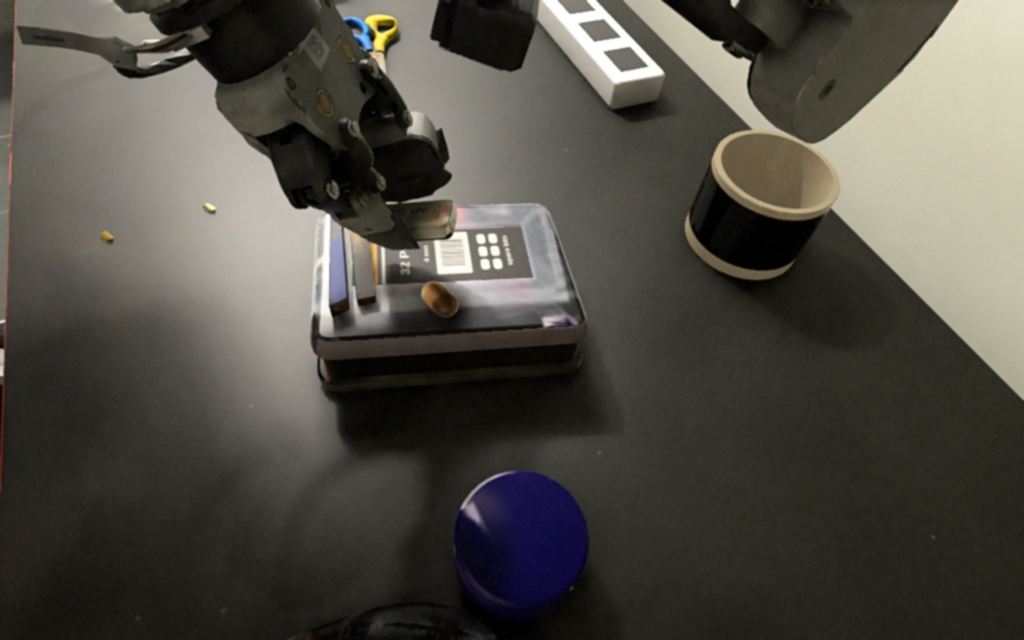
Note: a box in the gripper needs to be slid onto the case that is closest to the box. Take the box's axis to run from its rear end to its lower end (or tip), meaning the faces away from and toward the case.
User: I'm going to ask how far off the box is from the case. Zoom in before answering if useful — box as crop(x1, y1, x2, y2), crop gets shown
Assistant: crop(0, 0, 620, 620)
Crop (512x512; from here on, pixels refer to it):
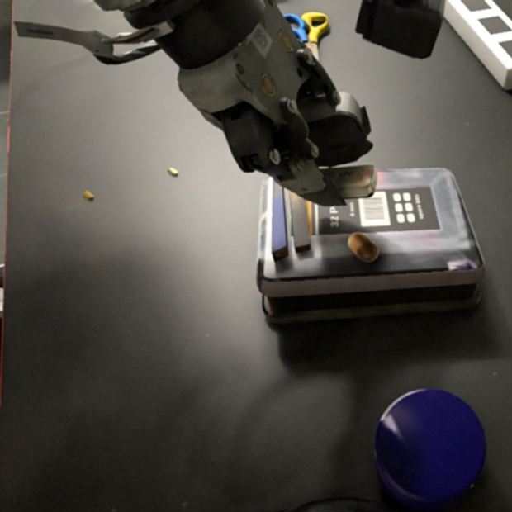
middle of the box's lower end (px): (340, 189)
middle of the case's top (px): (369, 217)
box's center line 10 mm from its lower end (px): (336, 178)
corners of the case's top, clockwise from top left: (265, 173), (457, 166), (482, 266), (258, 281)
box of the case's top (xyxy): [258, 166, 482, 281]
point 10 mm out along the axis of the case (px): (369, 208)
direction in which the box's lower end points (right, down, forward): [0.17, 0.64, 0.75]
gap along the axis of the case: 31 mm
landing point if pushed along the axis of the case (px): (342, 217)
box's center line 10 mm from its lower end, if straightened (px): (339, 179)

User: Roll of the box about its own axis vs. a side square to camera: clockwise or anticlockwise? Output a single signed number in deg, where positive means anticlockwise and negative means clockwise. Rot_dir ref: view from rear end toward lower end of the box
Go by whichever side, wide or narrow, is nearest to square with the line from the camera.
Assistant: -26

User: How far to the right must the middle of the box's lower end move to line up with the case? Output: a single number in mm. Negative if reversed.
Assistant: 20

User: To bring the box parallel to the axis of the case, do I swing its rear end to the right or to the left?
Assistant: right

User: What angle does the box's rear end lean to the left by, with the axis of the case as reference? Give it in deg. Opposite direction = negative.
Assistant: 14

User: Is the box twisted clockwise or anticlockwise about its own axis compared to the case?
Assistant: clockwise

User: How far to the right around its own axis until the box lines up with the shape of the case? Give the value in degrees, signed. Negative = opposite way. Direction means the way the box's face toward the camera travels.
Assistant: 13

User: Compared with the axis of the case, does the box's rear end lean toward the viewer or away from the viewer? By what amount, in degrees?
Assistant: away, 6 degrees

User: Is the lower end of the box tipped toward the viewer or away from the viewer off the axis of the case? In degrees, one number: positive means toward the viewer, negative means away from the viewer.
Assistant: 6
